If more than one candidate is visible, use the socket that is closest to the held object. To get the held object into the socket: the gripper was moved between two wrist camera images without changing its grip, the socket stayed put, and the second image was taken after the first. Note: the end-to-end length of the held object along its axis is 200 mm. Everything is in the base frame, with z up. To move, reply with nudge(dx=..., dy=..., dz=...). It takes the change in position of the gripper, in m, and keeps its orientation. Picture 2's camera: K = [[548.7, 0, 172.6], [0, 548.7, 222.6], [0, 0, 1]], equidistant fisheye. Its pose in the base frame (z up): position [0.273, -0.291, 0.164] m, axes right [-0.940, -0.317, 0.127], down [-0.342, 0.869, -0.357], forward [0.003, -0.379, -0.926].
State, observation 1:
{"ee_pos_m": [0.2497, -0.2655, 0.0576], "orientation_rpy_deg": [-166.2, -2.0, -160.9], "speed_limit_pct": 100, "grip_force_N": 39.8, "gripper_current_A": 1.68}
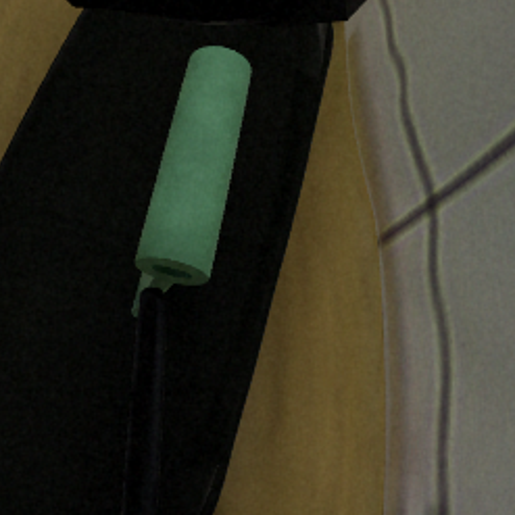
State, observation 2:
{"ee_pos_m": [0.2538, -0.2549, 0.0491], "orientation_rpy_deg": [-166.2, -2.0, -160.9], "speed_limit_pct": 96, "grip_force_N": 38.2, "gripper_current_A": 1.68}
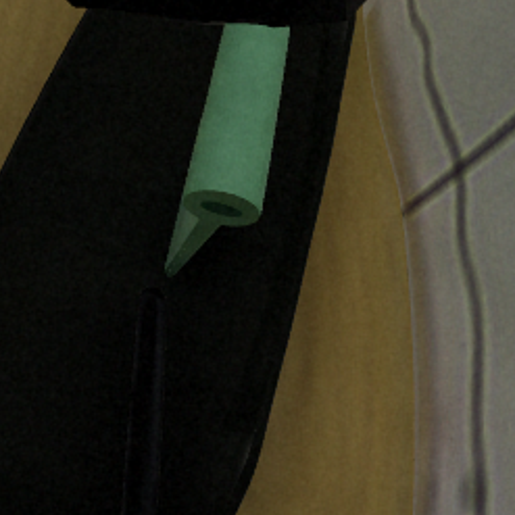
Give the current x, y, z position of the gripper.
[0.2538, -0.2549, 0.0491]
